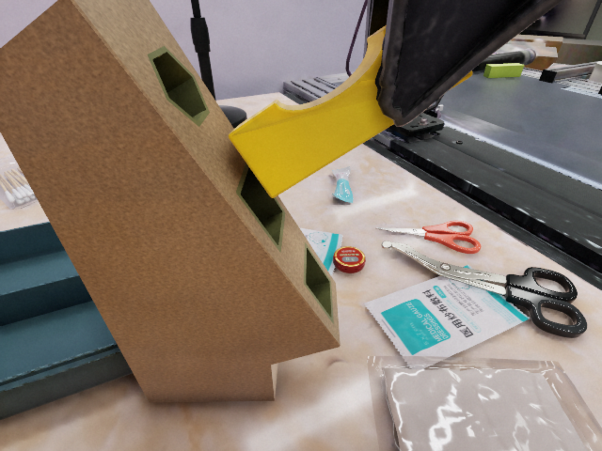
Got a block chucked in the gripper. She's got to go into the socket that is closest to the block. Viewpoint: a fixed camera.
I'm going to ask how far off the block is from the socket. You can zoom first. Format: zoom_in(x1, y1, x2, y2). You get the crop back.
zoom_in(80, 10, 410, 340)
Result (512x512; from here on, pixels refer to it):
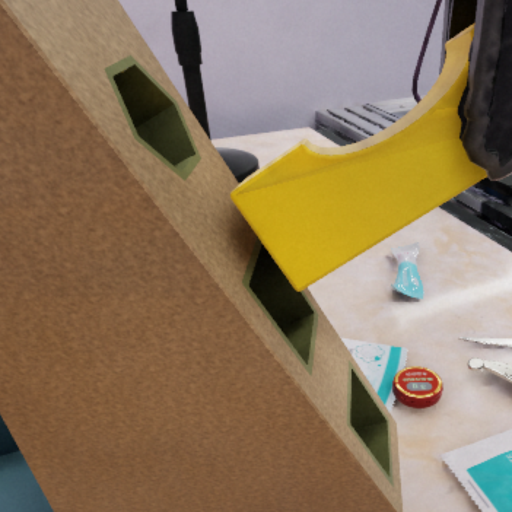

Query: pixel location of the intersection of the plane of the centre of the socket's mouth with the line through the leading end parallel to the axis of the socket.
(248, 244)

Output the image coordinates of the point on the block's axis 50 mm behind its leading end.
(453, 115)

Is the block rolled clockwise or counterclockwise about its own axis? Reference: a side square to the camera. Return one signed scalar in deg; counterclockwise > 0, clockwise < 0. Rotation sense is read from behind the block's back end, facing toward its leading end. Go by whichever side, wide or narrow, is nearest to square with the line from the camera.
8

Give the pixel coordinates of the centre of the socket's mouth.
(285, 300)

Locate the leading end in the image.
(268, 234)

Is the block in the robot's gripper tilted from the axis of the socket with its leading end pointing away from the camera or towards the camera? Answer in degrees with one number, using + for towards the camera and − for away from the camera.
8

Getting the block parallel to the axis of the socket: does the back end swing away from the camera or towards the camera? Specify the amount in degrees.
towards, 8 degrees

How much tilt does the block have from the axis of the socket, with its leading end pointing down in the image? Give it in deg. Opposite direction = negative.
7

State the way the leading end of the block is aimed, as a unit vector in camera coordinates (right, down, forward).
[-0.85, 0.50, 0.18]

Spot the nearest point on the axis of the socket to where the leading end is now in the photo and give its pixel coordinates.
(305, 292)

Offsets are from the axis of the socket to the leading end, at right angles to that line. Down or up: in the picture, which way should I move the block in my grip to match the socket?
down

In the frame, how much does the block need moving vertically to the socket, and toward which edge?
16.5 mm, toward the bottom edge

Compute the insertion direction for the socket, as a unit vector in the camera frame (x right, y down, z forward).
[-0.89, 0.35, 0.30]

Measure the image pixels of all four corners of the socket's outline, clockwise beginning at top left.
(264, 237), (314, 312), (307, 366), (248, 285)

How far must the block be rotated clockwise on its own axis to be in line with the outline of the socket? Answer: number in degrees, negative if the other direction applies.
-10

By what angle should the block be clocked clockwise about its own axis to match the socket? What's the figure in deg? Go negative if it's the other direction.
-10

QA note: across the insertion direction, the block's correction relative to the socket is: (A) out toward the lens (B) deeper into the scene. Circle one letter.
B

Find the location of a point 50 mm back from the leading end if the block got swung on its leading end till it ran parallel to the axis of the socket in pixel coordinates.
(468, 137)
